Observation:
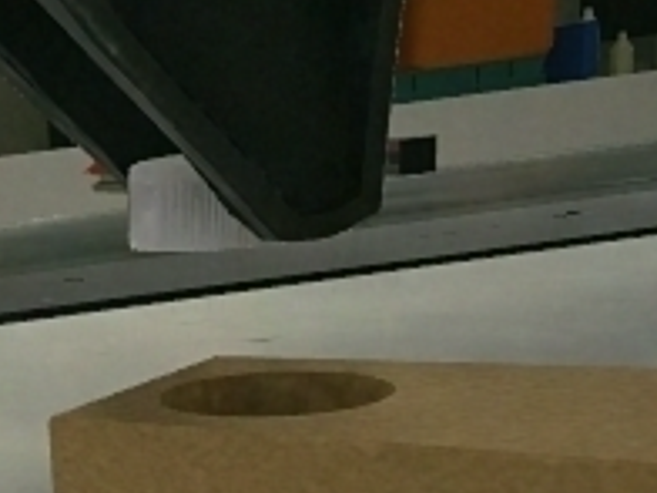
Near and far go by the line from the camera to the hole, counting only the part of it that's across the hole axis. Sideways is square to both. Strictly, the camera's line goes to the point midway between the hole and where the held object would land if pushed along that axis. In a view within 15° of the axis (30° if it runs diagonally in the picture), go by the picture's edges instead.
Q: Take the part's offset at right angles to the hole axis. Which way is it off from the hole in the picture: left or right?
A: Left

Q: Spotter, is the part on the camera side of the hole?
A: No
